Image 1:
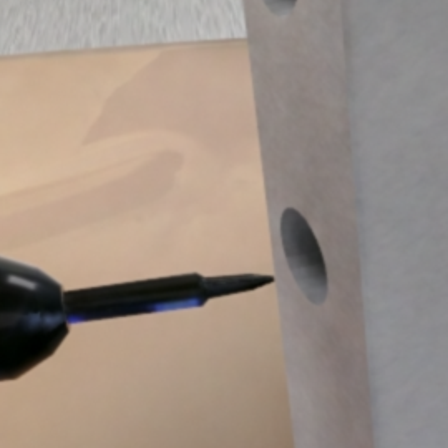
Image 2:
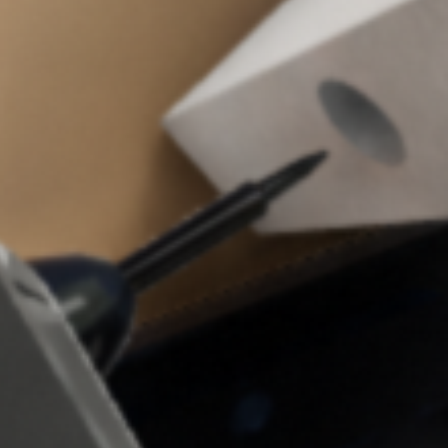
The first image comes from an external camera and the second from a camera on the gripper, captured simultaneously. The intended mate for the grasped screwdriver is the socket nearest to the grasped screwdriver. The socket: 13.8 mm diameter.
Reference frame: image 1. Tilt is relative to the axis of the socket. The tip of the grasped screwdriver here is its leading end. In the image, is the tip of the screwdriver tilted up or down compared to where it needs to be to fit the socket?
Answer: down
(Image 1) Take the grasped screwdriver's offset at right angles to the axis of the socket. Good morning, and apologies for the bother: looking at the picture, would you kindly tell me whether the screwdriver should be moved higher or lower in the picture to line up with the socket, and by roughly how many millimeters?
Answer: Higher, by 2 mm
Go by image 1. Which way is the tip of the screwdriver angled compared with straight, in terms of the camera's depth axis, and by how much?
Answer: Toward the camera, 10°
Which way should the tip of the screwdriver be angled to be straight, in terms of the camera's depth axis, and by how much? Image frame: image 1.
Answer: Away from the camera, 10°
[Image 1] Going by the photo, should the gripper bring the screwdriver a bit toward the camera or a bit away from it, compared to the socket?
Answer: A bit toward the camera, 1 mm.
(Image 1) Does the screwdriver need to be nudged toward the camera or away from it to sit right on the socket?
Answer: Toward it
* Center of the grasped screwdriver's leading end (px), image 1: (273, 278)
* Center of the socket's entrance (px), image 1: (302, 255)
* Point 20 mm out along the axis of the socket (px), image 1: (159, 288)
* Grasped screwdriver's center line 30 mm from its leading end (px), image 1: (60, 308)
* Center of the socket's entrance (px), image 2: (360, 123)
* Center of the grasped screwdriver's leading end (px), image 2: (326, 152)
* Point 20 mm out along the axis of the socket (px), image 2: (235, 239)
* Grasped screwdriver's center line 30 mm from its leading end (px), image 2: (116, 285)
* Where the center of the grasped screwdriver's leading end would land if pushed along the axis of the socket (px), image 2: (353, 127)
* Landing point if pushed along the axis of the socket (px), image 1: (305, 271)
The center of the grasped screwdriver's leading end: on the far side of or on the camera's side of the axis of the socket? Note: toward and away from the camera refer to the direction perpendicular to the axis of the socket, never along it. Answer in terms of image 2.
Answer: Far side
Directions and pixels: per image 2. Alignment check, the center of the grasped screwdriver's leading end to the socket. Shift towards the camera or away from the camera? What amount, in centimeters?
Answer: Towards, 0.2 cm
